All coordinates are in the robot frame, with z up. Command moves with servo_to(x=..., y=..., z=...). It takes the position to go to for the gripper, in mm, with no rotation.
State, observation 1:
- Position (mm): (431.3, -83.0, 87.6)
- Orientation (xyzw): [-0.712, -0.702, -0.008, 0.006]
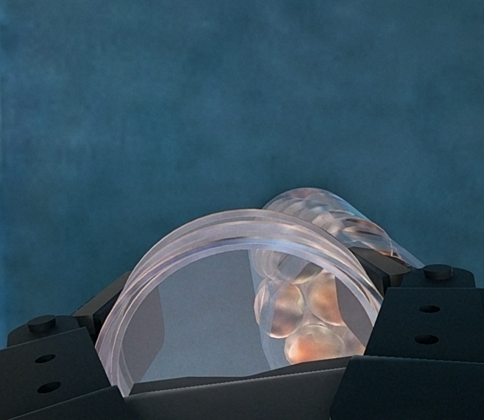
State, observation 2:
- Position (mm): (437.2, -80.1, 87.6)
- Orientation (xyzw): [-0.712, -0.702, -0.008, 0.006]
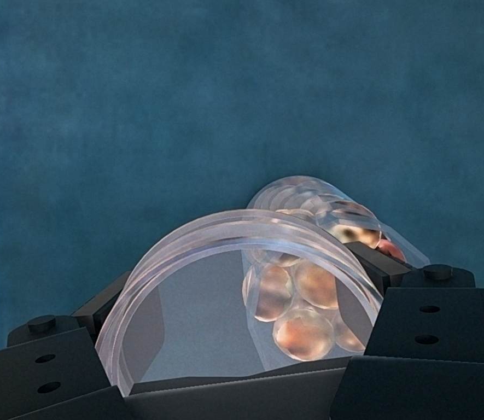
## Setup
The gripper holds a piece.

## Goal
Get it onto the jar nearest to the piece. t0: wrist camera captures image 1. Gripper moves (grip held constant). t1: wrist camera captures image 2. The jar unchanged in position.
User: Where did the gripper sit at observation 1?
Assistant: (431.3, -83.0, 87.6)
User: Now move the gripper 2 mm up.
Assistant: servo_to(x=437.2, y=-80.1, z=89.6)
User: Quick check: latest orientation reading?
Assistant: [-0.712, -0.702, -0.008, 0.006]
